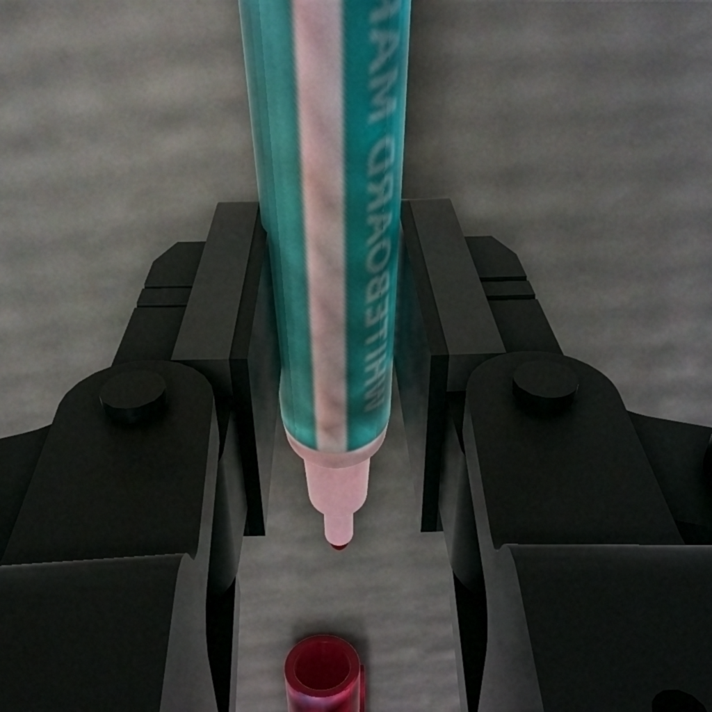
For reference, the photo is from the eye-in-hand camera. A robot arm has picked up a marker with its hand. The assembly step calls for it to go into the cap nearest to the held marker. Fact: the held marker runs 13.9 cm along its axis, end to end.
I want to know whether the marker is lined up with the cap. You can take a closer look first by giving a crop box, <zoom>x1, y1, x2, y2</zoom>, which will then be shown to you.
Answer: <zoom>70, 272, 510, 712</zoom>
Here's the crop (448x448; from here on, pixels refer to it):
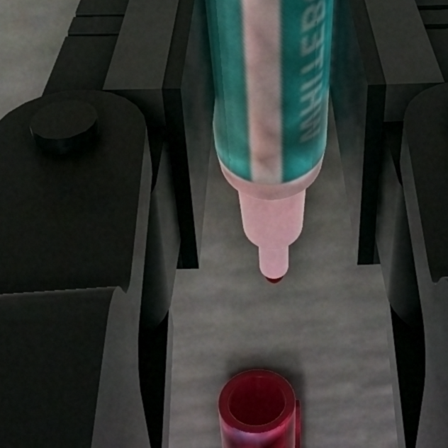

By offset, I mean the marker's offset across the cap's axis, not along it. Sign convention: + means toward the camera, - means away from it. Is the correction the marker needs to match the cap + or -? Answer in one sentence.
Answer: The correction is +.

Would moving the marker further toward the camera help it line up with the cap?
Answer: Yes

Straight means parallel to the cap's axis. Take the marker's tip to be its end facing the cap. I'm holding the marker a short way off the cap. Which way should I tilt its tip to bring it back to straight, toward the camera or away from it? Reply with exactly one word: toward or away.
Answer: toward

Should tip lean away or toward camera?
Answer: toward

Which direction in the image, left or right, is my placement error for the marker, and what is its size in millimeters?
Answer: Right, 4.3 mm

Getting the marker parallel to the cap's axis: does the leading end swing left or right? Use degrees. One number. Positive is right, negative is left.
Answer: 0

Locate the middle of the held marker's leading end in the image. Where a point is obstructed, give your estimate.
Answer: [274, 278]

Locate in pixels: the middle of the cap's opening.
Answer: [256, 399]

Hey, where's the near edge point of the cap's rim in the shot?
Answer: [257, 424]

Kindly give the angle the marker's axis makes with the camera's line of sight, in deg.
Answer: 29

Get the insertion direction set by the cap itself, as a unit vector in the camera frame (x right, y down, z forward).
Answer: [0.01, 0.86, 0.51]

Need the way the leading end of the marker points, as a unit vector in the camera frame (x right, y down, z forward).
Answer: [0.00, 0.67, 0.74]

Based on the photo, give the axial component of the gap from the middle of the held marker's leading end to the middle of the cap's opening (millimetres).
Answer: 30.3

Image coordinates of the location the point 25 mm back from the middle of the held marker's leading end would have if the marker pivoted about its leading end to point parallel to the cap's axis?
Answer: [271, 170]

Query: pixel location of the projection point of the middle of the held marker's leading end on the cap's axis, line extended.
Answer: [251, 289]

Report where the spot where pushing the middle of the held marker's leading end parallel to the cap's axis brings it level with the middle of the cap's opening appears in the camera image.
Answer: [277, 388]
